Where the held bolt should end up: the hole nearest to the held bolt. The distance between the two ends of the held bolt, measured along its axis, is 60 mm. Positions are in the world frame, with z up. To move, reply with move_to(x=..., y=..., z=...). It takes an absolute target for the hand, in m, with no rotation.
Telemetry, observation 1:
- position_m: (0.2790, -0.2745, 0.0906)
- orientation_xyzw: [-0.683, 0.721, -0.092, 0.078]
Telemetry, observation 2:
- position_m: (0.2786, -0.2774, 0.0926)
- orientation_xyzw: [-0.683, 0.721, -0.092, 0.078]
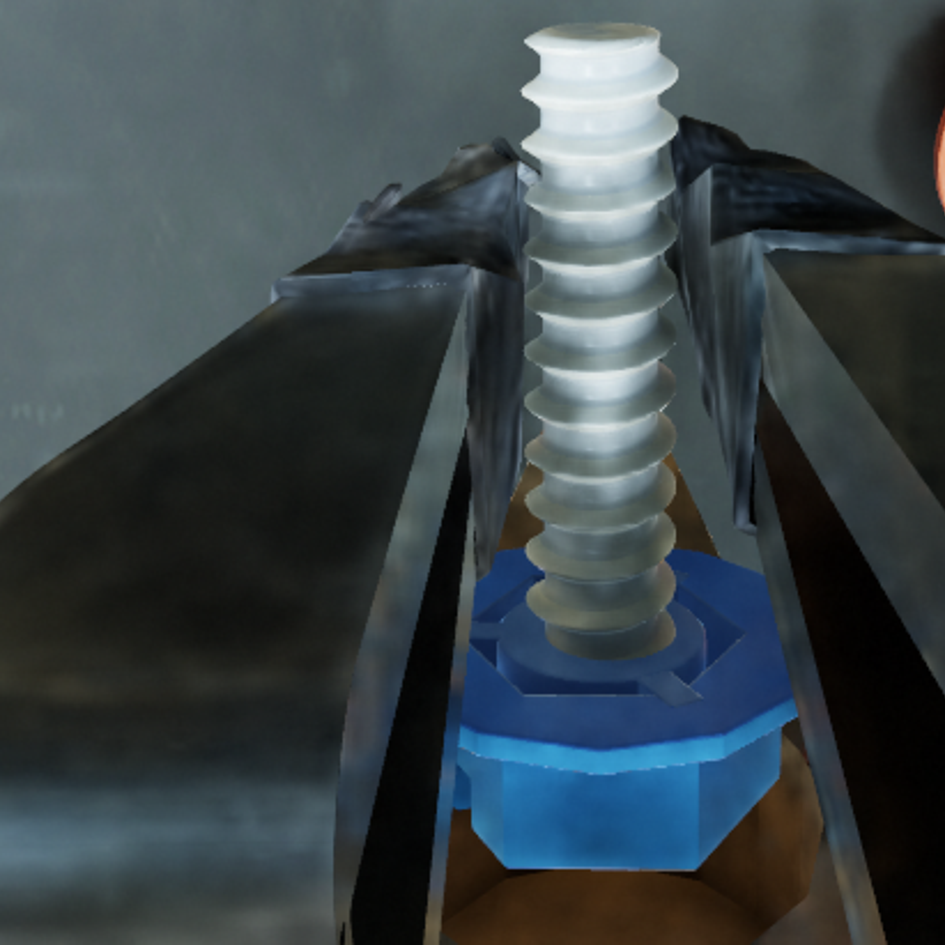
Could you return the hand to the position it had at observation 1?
move_to(x=0.2790, y=-0.2745, z=0.0906)
